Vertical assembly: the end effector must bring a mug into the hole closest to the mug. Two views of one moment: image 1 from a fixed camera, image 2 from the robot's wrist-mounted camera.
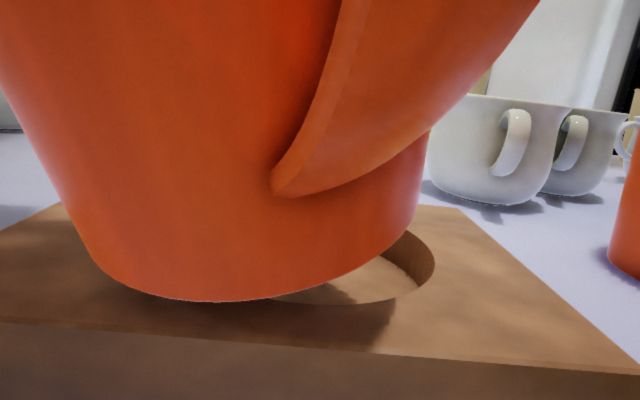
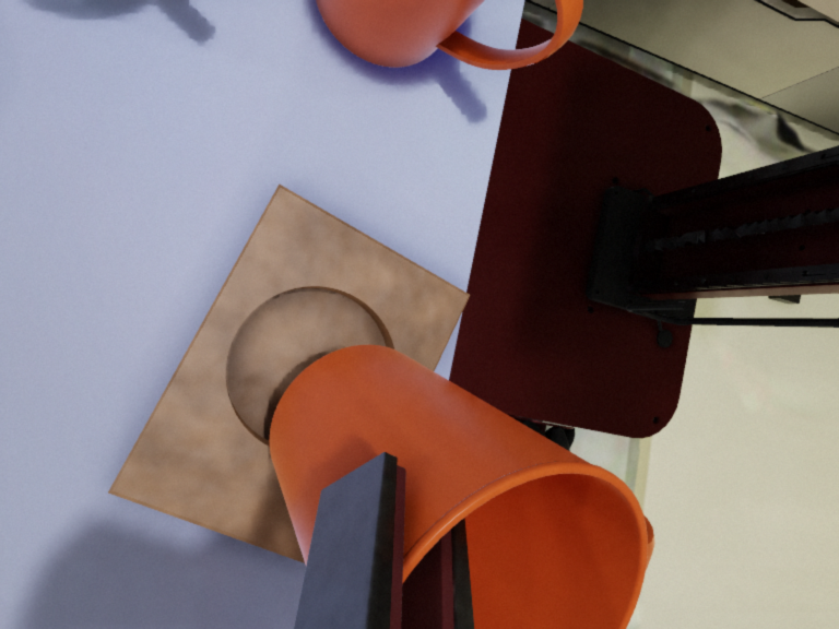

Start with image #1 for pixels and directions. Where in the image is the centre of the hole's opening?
(305, 237)
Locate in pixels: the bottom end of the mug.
(257, 189)
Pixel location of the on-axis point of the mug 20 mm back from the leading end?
(244, 98)
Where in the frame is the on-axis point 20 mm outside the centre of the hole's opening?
(313, 167)
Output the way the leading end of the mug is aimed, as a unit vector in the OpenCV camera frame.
[0.05, 0.86, 0.51]
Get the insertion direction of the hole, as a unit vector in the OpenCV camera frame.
[-0.12, 0.95, 0.28]
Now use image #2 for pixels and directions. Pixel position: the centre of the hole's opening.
(315, 371)
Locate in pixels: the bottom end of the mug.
(356, 425)
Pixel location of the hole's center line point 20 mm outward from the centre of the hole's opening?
(324, 375)
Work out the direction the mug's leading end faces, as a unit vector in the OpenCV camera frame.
[-0.46, -0.26, 0.85]
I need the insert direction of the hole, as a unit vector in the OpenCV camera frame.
[-0.34, 0.00, 0.94]
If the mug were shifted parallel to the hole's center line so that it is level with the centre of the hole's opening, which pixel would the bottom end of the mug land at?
(346, 417)
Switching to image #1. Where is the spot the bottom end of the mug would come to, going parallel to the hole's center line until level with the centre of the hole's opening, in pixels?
(252, 265)
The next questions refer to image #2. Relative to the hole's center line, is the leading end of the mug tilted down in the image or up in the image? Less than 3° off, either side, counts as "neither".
Up
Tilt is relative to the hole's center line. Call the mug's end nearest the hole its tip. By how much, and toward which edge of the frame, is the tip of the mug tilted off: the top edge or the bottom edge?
16° toward the top edge
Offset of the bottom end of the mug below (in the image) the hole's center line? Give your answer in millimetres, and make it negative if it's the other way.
20.4
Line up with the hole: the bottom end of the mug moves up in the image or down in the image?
Up
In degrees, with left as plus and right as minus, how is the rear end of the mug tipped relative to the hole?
-8°
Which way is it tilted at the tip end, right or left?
left
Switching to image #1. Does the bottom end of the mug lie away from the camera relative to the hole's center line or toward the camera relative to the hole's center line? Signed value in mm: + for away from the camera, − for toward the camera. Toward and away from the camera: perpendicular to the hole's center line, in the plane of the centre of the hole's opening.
-20.6
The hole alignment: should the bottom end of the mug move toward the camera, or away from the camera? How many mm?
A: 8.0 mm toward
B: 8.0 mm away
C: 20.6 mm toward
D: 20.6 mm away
D
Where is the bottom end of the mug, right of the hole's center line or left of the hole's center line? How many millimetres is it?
12.7 mm left
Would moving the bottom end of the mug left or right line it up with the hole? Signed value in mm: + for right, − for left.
12.7
